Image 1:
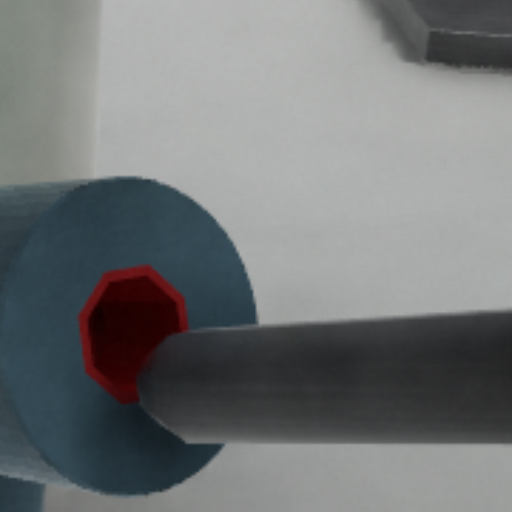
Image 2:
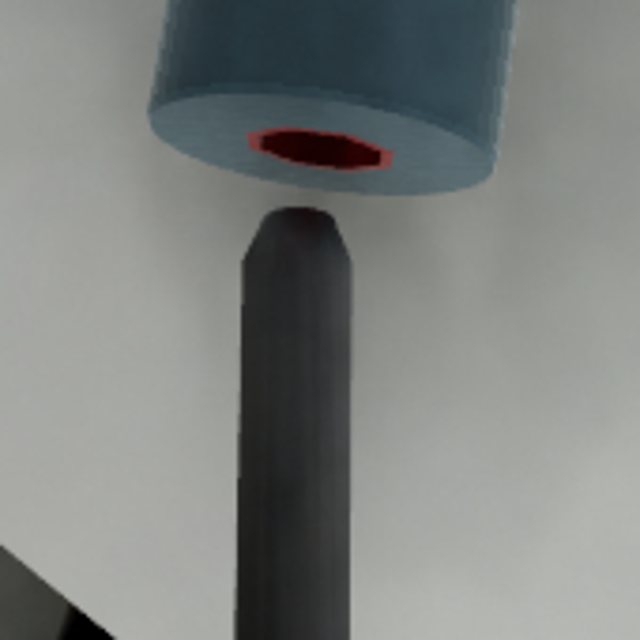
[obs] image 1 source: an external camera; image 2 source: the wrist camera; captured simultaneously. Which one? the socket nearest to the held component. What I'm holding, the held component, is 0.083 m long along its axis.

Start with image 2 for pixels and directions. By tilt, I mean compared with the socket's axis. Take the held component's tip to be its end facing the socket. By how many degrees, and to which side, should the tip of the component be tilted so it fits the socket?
7° to the right
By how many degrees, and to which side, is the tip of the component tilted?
7° to the left
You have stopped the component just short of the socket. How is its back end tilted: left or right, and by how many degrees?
Right, 7°
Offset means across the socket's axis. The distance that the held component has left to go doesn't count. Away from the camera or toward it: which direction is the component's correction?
Toward the camera.
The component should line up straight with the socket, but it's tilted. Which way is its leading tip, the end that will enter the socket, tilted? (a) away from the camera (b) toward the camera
a
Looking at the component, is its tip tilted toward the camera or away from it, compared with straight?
away
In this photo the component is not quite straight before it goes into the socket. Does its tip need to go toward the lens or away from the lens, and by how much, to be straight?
Toward the lens, 3°
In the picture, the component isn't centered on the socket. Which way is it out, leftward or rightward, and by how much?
Leftward, 1 mm
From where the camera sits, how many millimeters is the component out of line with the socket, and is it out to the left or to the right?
1 mm, to the left
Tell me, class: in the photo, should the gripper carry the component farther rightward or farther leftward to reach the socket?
It should carry it farther rightward.
